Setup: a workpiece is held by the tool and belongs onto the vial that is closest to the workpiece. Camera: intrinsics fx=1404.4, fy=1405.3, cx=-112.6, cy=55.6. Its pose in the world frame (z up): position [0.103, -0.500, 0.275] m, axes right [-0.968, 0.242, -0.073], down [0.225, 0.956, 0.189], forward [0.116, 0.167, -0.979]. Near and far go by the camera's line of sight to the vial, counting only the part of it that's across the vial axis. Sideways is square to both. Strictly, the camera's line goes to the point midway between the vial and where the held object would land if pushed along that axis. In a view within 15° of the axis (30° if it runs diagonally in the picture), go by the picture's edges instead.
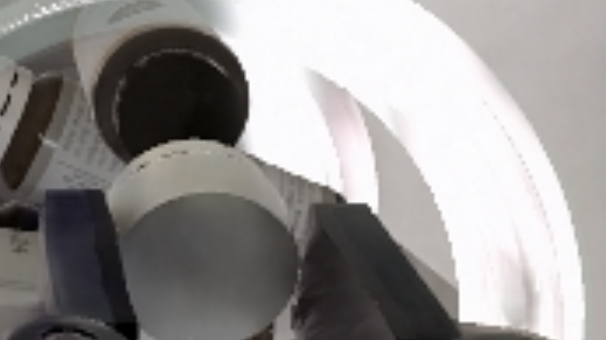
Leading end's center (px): [188, 214]
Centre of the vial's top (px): [179, 117]
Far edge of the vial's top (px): [207, 171]
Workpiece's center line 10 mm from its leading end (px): [200, 257]
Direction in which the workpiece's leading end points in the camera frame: [0.06, -0.40, 0.92]
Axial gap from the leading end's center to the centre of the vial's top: 35.5 mm
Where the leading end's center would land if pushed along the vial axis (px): [155, 142]
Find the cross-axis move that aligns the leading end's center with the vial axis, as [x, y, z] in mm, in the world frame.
[-4.1, -2.9, 0.0]
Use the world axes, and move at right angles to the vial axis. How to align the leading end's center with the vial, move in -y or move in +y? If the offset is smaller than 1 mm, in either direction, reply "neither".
-y
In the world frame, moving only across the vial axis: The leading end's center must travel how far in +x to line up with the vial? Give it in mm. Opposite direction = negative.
-4.1
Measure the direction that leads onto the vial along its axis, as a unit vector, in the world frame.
[0.00, 0.00, -1.00]
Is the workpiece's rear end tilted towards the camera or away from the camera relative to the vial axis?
Away
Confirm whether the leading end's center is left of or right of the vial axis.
Left
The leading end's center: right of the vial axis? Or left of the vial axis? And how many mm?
Left, 4.7 mm
